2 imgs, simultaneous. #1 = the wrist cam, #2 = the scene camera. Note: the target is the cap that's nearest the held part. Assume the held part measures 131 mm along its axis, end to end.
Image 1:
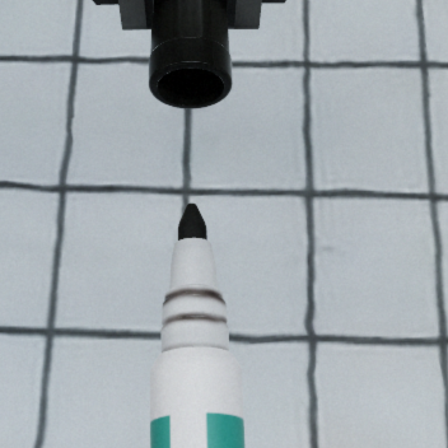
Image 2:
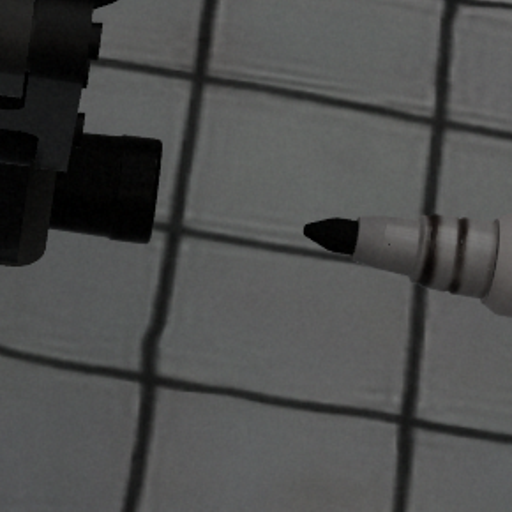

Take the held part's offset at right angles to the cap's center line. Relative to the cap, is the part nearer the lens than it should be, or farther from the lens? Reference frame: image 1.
Farther

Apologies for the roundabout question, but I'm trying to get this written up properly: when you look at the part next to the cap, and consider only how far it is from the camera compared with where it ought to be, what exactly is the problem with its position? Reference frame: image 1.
It's too far from the camera

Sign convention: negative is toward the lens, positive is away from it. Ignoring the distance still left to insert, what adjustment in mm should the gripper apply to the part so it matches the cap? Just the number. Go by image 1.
-4.0

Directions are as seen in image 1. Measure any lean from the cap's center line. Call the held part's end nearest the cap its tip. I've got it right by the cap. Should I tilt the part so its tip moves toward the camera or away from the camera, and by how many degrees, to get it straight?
Tip away from the camera, 4°

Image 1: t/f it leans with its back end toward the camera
false

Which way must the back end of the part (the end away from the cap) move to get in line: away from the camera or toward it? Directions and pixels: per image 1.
Toward it
